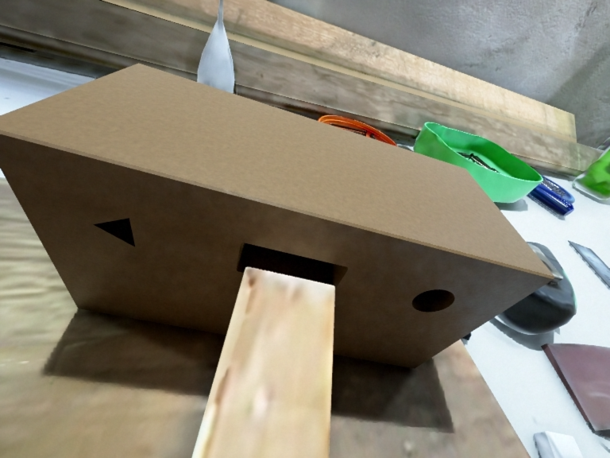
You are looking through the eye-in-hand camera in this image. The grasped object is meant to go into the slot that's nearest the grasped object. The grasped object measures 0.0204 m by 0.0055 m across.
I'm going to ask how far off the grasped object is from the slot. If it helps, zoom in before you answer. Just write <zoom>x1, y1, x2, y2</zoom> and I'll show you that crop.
<zoom>120, 158, 420, 458</zoom>
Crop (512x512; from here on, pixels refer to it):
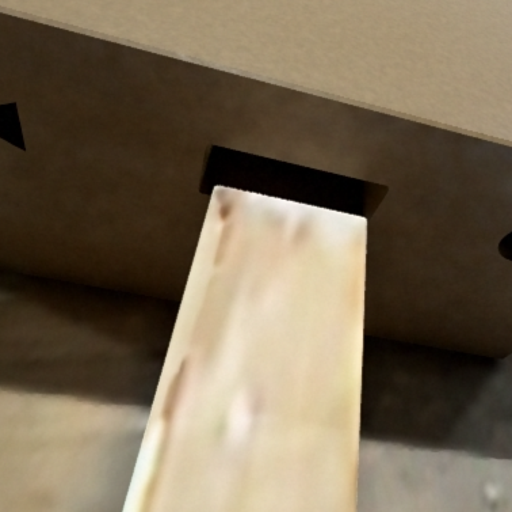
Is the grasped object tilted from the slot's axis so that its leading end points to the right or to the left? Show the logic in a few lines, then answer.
Leading end at (289, 209)
20 mm back along its center line: (262, 380)
If it were straight, that would be at (270, 372)
The difference has a component of 7.7 px to the left
At about 9.73 px/mm, that's 7.7 / 9.73 = 0.8 mm
Its rear end leans asin(0.8 / 20) = 2° that way, so its leading end points to the right
So: right
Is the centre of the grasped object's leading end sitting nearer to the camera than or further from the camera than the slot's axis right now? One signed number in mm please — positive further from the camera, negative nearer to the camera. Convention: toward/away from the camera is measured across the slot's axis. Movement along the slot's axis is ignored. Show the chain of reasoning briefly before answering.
Leading end at (289, 209), slot at (292, 189)
Gap along the axis ≈ 3.8 mm
Pushed straight in, it lands at (291, 187)
Its miss has a component of 2.3 px nearer to the camera
Scale that way ≈ 4.57 px/mm
Offset = 2.3 / 4.57 = 0.5 mm
So: -0.5
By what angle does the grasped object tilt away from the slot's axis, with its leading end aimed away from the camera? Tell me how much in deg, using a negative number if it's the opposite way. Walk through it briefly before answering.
If it were straight, the grasped object would be seen about 53° from end-on
It's seen about 63° from end-on
Its rear end leans 63 - 53 = 10° further from the camera, so its leading end points nearer to the camera
So: -10
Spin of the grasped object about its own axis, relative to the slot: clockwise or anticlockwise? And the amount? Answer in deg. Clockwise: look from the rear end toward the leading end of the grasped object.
anticlockwise, 1°
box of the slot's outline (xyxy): [197, 143, 391, 228]
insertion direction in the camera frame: [0.05, -0.67, 0.74]
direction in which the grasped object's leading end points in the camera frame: [0.10, -0.78, 0.62]
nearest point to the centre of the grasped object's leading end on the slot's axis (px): (289, 211)
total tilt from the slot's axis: 10°
